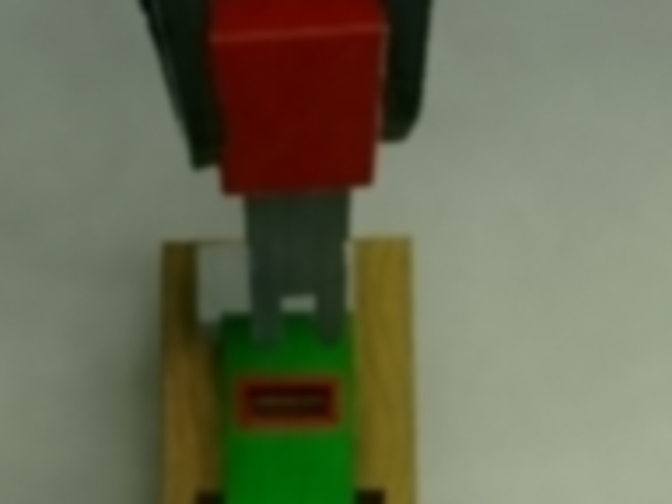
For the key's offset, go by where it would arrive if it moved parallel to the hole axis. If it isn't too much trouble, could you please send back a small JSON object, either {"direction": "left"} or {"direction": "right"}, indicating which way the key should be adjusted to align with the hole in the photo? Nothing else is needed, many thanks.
{"direction": "left"}
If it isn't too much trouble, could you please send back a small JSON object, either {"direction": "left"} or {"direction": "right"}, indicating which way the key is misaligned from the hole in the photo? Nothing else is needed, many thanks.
{"direction": "right"}
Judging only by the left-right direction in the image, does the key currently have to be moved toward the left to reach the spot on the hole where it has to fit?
Yes
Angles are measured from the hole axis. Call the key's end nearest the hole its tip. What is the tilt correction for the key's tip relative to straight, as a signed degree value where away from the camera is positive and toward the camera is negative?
+17°
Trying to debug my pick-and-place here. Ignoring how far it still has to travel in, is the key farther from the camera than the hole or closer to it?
Closer
